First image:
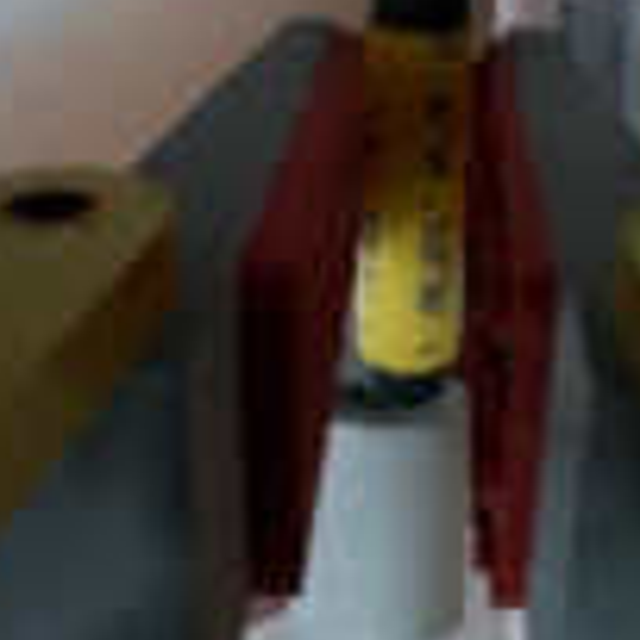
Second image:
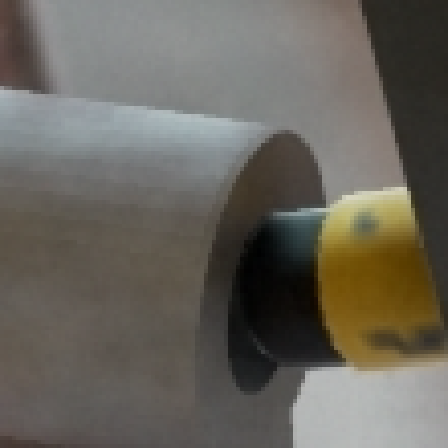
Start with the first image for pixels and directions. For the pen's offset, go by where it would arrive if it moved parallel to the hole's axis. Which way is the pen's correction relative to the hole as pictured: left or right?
Left
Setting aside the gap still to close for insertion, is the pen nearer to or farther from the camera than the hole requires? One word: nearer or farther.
nearer
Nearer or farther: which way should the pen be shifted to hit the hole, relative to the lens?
Farther
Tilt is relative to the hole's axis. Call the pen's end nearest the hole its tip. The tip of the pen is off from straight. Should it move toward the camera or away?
toward
